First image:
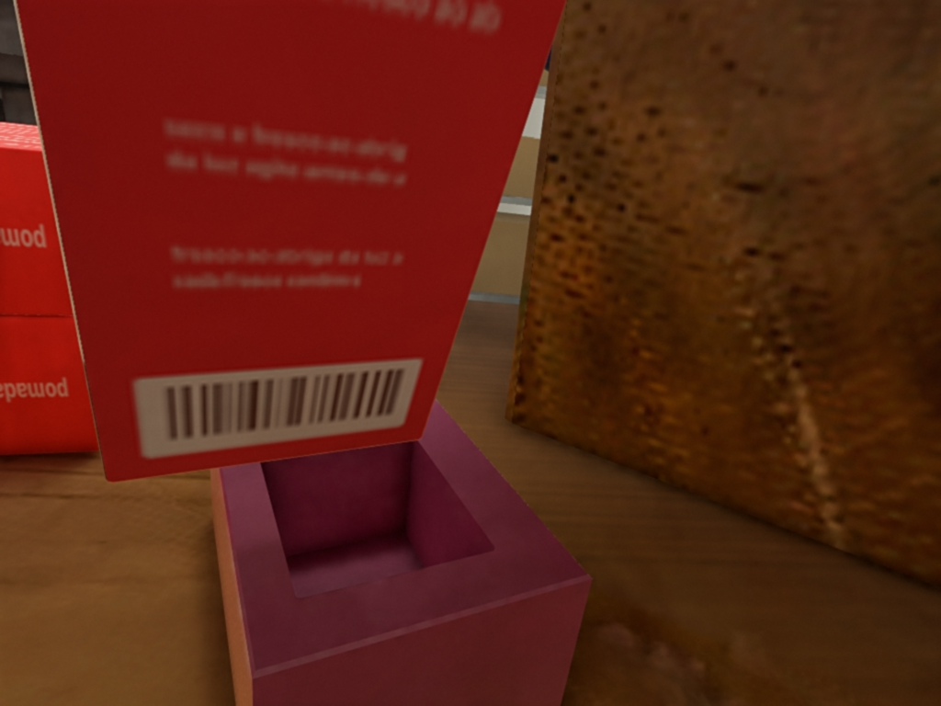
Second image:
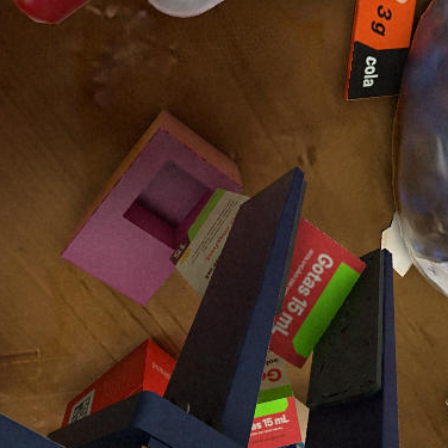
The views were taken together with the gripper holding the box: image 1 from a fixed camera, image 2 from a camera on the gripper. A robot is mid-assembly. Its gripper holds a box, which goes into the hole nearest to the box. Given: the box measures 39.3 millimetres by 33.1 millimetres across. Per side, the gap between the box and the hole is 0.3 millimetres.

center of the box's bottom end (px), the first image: (257, 343)
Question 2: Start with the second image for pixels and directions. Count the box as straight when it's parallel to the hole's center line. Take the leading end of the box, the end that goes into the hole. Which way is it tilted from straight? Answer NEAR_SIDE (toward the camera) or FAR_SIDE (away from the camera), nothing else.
FAR_SIDE
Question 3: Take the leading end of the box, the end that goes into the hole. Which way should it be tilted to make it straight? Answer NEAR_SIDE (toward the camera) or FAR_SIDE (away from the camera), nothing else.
NEAR_SIDE
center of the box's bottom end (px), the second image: (221, 242)
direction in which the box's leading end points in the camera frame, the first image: [-0.27, 0.74, 0.61]
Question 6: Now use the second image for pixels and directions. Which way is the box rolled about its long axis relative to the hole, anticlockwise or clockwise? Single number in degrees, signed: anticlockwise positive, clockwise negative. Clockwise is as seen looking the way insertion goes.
1
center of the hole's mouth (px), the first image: (368, 499)
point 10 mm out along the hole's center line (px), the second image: (170, 213)
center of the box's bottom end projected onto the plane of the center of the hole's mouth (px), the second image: (217, 210)
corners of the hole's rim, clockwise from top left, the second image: (167, 158), (220, 195), (174, 250), (121, 216)
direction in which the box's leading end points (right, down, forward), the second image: [-0.32, -0.10, 0.94]
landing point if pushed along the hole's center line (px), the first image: (260, 569)
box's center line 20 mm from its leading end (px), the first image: (265, 206)
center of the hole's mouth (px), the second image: (171, 206)
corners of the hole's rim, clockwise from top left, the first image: (258, 456), (414, 435), (496, 550), (296, 599)
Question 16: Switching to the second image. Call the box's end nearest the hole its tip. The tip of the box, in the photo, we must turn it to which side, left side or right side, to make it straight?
right
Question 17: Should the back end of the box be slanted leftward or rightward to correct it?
It should be slanted leftward.
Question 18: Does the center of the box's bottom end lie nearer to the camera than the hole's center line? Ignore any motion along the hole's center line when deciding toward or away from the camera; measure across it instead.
no
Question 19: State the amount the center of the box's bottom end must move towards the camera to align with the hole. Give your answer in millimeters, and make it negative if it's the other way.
4
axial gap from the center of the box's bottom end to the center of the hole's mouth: 38 mm
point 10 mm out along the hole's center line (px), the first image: (371, 453)
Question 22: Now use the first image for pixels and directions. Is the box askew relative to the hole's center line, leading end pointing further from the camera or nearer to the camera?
further
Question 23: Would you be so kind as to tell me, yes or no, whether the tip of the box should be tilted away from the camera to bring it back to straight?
No
